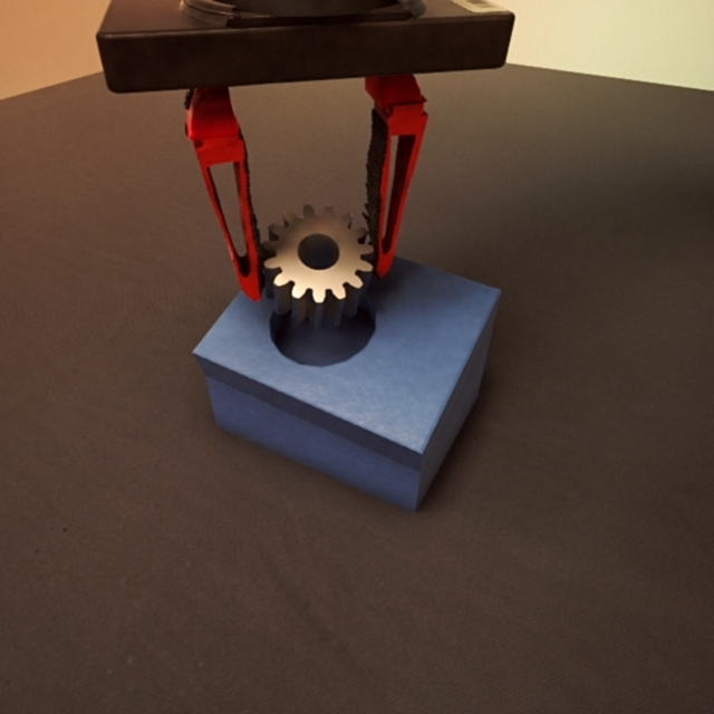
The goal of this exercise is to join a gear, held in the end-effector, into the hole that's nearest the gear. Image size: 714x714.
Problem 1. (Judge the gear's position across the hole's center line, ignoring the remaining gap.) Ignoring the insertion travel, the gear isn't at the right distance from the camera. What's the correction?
Bring it closer to the camera.

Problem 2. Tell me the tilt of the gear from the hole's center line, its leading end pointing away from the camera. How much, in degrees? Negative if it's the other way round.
15

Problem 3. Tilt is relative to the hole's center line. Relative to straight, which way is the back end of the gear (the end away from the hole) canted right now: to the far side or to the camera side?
Camera side

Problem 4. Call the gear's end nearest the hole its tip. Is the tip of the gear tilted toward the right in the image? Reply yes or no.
no
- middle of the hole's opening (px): (322, 320)
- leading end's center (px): (315, 283)
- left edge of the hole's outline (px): (269, 331)
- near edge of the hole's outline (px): (331, 365)
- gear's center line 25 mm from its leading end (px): (318, 252)
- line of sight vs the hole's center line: 38 degrees
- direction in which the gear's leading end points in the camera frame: [-0.12, 0.35, 0.93]
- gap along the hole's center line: 7.2 mm
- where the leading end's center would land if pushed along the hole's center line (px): (317, 294)
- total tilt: 17 degrees
